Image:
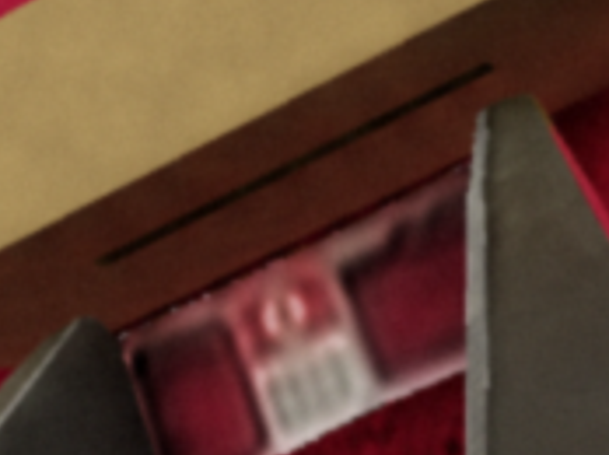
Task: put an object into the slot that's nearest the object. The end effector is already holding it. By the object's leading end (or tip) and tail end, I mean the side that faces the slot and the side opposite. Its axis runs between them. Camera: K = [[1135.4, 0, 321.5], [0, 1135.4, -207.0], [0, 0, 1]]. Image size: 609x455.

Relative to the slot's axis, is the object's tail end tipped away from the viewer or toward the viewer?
Away
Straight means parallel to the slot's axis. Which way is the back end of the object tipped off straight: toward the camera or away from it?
The back end is tipped away from the camera.
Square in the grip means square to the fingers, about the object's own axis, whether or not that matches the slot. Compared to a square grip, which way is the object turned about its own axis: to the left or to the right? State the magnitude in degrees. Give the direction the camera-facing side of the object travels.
Right, 10 degrees
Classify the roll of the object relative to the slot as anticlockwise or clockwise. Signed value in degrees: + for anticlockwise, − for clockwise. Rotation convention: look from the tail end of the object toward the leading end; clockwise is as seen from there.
-9
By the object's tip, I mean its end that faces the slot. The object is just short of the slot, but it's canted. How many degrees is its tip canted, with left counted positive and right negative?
+4°
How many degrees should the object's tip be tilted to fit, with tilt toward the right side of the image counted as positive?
4°
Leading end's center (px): (316, 233)
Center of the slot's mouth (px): (289, 167)
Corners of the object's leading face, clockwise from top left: (111, 332), (519, 135), (519, 136), (117, 330)
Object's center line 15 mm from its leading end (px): (384, 400)
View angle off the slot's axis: 73 degrees
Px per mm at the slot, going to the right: 10.4
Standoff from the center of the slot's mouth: 6.6 mm
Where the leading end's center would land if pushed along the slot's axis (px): (293, 166)
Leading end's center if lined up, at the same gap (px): (312, 235)
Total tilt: 11 degrees
